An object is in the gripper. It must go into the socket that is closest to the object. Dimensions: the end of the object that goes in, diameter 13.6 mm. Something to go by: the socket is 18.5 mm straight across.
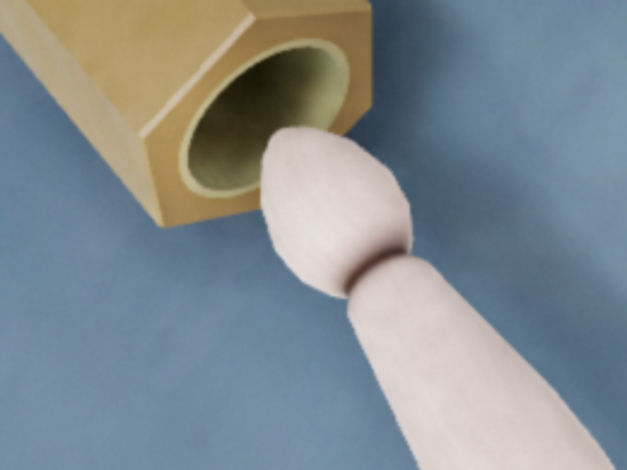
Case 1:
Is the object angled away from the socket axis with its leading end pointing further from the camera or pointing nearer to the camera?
further
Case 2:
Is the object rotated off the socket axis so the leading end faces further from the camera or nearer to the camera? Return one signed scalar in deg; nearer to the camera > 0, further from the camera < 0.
-4
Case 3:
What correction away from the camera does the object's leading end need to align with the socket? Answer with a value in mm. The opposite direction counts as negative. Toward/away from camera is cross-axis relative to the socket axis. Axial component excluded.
-2
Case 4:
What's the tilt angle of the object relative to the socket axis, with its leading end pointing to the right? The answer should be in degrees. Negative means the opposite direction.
5
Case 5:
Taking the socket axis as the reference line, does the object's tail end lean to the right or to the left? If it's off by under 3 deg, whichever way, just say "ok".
left
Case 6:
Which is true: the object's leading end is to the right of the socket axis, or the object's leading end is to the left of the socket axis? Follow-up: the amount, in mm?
0 mm
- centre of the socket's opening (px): (266, 121)
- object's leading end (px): (279, 134)
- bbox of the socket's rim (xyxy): [187, 46, 341, 190]
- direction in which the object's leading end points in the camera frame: [-0.55, -0.77, 0.33]
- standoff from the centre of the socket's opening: 1 mm
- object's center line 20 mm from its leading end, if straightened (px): (400, 273)
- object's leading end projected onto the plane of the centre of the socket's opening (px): (272, 126)
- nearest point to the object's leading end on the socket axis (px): (273, 129)
